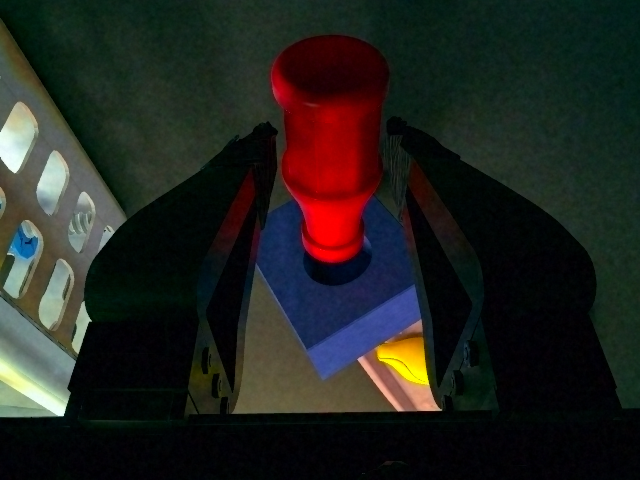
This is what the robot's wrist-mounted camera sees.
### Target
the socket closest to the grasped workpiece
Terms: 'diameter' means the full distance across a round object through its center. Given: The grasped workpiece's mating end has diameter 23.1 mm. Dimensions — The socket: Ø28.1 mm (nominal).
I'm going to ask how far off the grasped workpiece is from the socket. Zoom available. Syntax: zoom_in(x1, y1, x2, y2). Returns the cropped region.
zoom_in(140, 70, 420, 350)
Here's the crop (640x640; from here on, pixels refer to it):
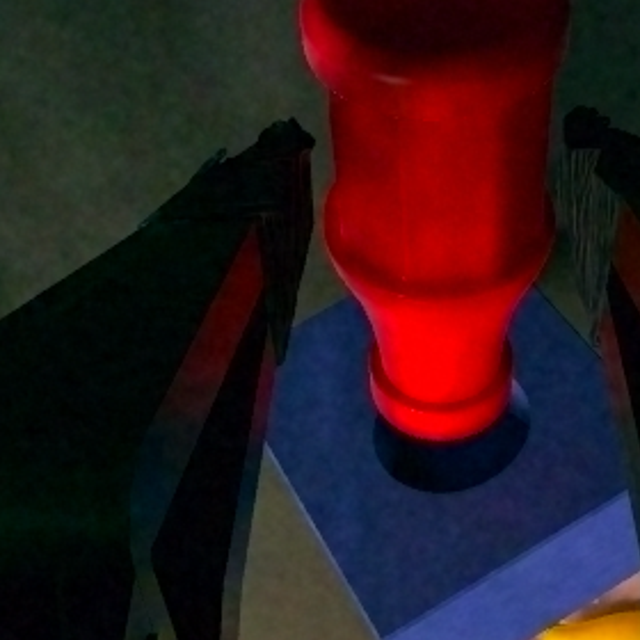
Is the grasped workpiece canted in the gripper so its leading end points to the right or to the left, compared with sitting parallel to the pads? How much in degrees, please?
1° right
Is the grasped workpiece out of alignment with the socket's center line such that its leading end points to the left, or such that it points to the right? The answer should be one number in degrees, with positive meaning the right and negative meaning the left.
-11
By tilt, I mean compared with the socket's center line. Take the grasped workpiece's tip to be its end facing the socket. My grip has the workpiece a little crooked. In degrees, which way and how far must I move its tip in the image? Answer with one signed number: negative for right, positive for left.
-11°
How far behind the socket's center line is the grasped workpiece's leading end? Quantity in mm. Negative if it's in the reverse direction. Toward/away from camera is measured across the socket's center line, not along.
-1.8
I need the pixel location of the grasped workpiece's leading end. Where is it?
[441, 387]
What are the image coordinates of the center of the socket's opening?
[450, 424]
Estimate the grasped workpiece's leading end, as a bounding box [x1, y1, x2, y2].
[372, 334, 511, 444]
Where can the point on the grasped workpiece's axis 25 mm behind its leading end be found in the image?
[440, 283]
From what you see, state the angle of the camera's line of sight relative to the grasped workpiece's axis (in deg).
38
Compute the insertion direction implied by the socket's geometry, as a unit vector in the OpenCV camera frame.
[0.23, 0.60, 0.77]
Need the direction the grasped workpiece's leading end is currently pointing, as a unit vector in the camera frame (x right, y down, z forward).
[0.03, 0.61, 0.79]
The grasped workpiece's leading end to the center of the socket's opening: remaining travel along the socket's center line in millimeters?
12.7 mm
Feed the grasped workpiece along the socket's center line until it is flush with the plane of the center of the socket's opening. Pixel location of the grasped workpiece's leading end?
[457, 431]
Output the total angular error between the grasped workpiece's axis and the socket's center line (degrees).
12
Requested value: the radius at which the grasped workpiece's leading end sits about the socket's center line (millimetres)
1.9
